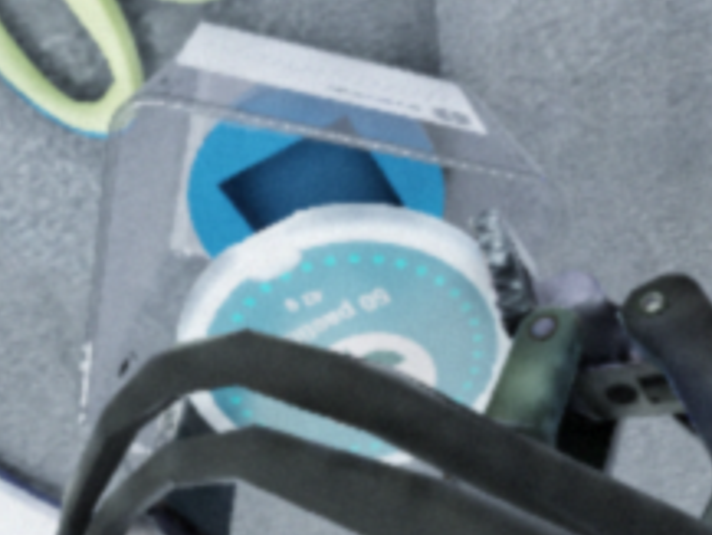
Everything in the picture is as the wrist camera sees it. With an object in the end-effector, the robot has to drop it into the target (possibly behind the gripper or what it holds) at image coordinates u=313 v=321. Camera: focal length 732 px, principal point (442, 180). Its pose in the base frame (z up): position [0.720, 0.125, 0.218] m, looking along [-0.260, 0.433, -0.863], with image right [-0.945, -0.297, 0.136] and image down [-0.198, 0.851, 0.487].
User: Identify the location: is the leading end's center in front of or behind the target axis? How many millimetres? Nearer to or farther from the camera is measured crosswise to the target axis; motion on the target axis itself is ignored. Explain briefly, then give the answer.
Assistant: Leading end at (353, 345), target at (313, 321)
Gap along the axis ≈ 8.0 mm
Pushed straight in, it lands at (352, 322)
Its miss has a component of 3.1 px away from the viewer
Scale that way ≈ 3.24 px/mm
Offset = 3.1 / 3.24 = 1.0 mm
Answer: 1.0 mm behind

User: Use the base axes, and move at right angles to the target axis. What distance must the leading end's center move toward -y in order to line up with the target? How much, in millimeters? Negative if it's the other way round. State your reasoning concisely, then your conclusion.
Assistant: Move to the right ≈ -9.5 mm, along [-0.97, -0.24, 0.00]
Move away from the viewer ≈ -1.0 mm, along [-0.24, 0.97, 0.00]
y: -9.5 × -0.24 + -1.0 × 0.97 = 1.3 mm
Answer: -1.3

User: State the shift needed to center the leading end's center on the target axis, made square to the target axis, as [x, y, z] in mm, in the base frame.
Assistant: [9.4, 1.3, 0.0]

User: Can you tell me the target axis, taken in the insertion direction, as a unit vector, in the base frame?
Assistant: [0.00, 0.00, -1.00]

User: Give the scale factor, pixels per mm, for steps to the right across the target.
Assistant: 4.2

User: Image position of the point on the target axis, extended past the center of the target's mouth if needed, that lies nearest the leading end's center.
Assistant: (312, 344)

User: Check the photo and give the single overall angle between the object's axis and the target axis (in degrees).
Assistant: 0
